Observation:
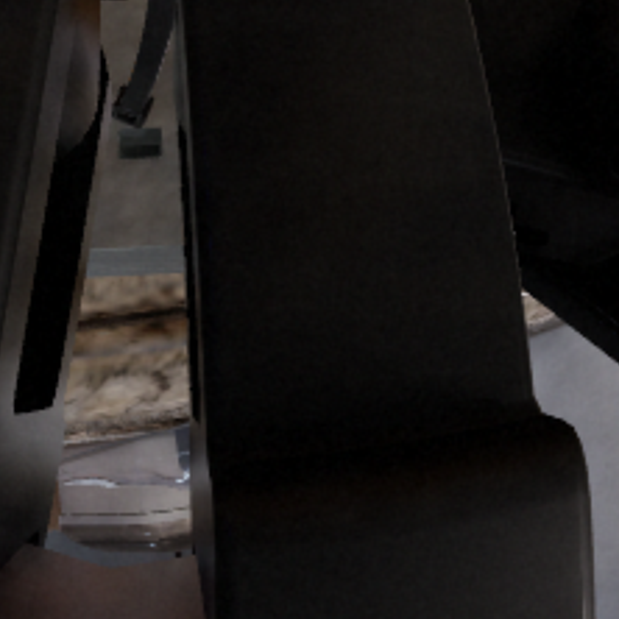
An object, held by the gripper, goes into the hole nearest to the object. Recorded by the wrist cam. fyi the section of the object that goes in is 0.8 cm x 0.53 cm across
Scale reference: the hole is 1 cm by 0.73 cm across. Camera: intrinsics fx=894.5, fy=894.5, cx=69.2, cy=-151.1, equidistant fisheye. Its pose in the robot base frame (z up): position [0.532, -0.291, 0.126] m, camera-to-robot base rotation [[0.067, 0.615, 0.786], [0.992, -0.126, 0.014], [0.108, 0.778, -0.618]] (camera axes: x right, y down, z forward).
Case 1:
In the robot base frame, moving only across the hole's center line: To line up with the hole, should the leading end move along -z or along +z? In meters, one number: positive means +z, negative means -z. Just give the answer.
-0.0021
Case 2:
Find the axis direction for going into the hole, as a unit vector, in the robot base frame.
[1.00, 0.00, 0.00]
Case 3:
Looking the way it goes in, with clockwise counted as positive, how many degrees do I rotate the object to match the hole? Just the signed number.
-26
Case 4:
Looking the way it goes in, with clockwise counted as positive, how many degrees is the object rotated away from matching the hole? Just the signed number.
+26
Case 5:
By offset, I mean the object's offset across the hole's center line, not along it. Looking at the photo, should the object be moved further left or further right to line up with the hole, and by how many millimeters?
Further right, 1.9 mm
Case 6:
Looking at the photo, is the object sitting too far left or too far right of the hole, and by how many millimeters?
Too far left, 1.9 mm
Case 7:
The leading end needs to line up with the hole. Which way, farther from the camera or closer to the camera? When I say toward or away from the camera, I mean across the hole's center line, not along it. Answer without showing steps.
Farther
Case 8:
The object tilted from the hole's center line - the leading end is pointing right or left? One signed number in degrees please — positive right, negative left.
0
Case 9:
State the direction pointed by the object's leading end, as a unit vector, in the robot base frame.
[1.00, 0.00, 0.00]
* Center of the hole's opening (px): (139, 143)
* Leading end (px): (130, 114)
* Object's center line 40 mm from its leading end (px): (128, 25)
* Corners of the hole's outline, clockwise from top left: (117, 129), (161, 126), (163, 156), (118, 159)
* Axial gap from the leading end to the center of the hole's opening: 0.0247 m
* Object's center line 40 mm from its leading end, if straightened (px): (128, 25)
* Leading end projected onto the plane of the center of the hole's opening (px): (131, 153)
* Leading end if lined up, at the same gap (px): (140, 103)
